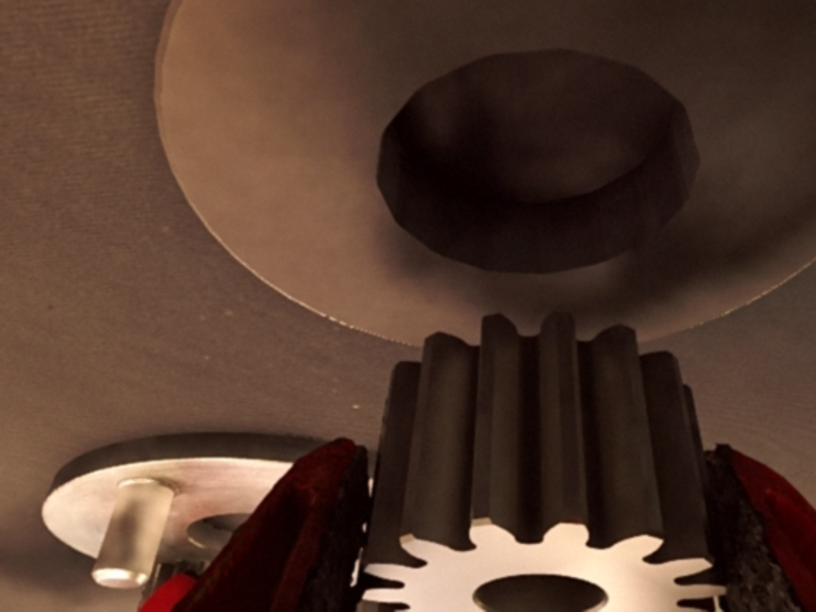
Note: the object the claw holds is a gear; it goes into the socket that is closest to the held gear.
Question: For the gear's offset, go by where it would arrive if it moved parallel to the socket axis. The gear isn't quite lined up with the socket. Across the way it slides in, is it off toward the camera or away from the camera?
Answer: away

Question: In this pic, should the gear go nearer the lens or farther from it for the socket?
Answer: Nearer

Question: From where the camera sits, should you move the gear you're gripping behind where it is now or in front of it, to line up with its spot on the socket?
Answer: In front

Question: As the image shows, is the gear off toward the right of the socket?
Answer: No

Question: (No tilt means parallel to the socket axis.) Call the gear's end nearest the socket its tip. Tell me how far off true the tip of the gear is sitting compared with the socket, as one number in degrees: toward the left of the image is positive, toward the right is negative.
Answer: -2°

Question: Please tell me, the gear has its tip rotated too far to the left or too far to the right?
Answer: Too far to the right.

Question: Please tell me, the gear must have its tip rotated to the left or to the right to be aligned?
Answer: To the left.

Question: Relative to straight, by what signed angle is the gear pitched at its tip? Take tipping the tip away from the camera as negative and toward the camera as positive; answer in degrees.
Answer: -5°

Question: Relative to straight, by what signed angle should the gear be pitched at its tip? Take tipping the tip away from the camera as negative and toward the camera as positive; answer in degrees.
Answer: +5°
